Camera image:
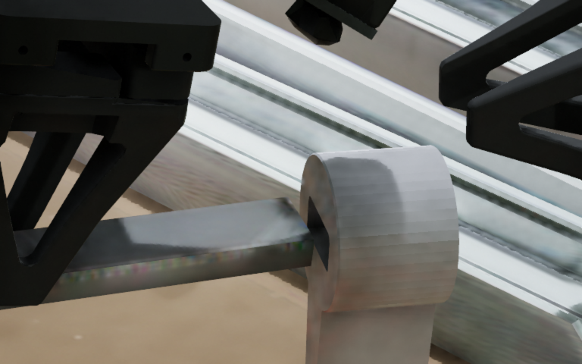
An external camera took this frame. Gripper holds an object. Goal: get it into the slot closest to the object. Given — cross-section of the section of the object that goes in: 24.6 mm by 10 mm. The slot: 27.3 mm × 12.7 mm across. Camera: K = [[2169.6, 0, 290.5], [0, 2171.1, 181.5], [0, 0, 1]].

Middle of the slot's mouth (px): [318, 232]
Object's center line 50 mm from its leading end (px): [146, 250]
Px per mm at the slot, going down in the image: 3.2
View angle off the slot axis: 76°
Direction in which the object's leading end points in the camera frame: [0.92, -0.11, 0.37]
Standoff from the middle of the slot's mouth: 5.7 mm
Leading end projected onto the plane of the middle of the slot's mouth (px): [317, 228]
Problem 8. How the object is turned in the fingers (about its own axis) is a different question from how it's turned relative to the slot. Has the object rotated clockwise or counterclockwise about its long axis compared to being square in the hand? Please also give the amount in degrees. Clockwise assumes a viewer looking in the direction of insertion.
Clockwise, 9°
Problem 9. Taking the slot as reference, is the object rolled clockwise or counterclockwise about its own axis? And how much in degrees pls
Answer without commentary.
Clockwise, 6°
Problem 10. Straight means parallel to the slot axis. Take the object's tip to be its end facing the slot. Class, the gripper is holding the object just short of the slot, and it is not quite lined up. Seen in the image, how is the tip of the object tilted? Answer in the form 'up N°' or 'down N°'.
up 3°
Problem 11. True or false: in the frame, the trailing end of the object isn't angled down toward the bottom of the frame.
False
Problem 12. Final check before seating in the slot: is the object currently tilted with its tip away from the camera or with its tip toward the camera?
It is tilted with its tip 9° away from the camera.
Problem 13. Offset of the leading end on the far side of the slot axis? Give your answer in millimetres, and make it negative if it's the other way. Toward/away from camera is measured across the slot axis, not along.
1.0
